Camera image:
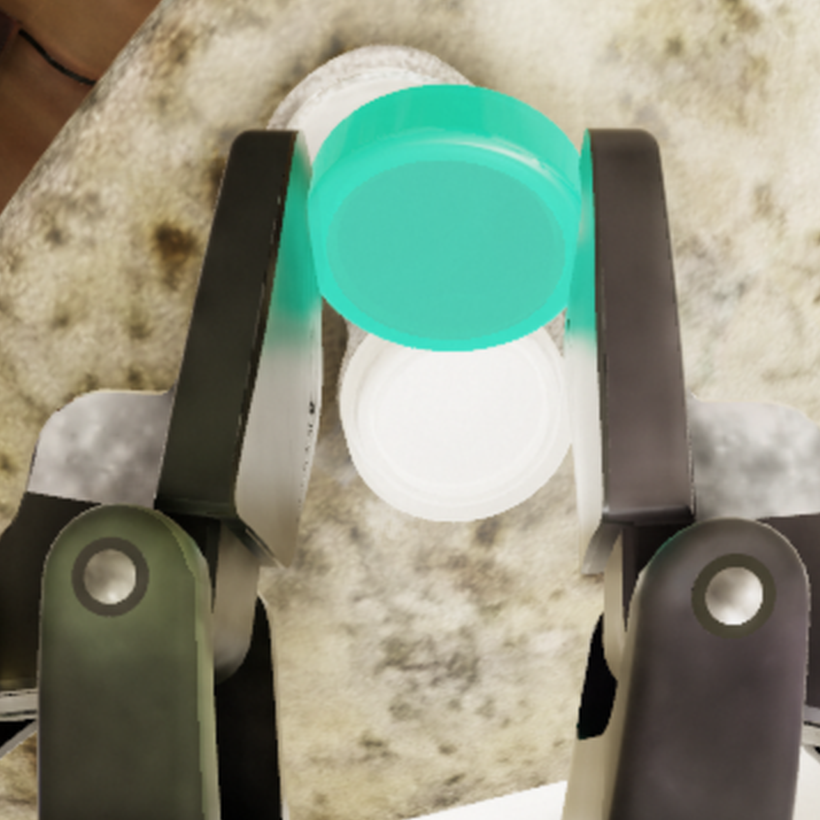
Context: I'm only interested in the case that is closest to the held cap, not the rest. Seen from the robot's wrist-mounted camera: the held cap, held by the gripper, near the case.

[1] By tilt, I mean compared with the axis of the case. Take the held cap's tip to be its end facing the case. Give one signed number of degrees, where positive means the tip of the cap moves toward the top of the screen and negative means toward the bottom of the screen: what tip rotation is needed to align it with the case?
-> -26

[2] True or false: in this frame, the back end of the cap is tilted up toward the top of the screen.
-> False

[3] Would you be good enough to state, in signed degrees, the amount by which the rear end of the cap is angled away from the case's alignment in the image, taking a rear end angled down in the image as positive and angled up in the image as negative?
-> +26°

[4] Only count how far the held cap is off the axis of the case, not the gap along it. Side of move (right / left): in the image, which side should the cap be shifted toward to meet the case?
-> Left

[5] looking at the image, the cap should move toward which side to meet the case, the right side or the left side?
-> the left side

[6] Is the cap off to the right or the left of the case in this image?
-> The right

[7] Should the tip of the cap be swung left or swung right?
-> It should be swung left.

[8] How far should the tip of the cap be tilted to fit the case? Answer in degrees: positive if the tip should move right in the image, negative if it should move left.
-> -11°

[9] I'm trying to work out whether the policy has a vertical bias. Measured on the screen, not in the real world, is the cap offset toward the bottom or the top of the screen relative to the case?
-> Bottom

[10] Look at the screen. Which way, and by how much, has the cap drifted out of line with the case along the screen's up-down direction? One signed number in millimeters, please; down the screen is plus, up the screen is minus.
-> +0.7 mm

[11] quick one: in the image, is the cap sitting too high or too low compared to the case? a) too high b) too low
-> b
